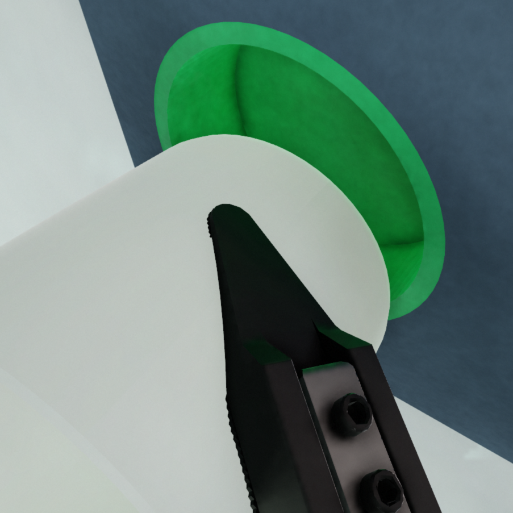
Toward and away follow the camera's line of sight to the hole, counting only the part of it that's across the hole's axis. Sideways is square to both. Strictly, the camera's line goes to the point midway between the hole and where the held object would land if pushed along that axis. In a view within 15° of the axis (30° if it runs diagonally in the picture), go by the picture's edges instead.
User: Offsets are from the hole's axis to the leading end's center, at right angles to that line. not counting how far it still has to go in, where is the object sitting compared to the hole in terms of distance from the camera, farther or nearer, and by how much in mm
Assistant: farther, 16 mm
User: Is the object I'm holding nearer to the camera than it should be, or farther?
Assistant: It's farther than it should be.
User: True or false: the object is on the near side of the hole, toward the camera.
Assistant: False
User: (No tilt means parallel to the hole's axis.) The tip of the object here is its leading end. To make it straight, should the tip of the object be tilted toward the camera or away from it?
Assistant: The tip should be tilted 13° toward the camera.
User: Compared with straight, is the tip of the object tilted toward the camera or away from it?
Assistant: The tip is tilted 13° away from the camera.
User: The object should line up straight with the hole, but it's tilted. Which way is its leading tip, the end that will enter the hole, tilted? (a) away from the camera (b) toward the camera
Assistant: a
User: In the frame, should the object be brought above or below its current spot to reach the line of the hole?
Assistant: Above
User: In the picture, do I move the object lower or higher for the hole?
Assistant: Move it higher in the picture.
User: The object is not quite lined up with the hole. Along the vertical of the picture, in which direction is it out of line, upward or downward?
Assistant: Downward
